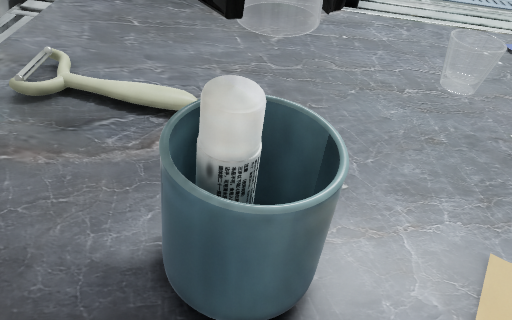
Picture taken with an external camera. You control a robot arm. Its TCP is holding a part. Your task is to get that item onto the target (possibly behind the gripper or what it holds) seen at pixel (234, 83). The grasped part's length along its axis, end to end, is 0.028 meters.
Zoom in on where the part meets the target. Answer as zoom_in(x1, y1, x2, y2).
zoom_in(180, 0, 360, 180)
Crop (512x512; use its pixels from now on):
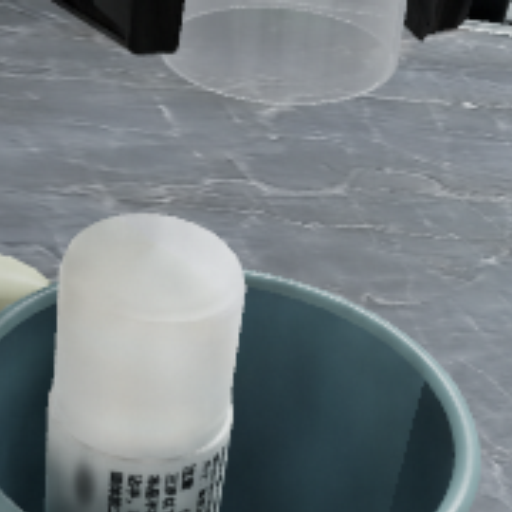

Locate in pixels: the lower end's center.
[278, 51]

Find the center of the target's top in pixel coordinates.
[153, 237]

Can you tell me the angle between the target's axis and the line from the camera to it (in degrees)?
60 degrees

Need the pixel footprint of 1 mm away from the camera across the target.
4.1

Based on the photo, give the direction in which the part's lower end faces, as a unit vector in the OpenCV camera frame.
[-0.05, 0.75, 0.66]

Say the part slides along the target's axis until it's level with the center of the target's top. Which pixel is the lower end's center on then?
[245, 268]

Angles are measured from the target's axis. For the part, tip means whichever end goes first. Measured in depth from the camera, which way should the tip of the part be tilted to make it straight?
Toward the camera

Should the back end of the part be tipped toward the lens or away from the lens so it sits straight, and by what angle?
Away from the lens, 2°

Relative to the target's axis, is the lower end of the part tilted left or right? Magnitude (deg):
right, 3 degrees

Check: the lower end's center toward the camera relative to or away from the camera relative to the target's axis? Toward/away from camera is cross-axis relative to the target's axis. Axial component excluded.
toward
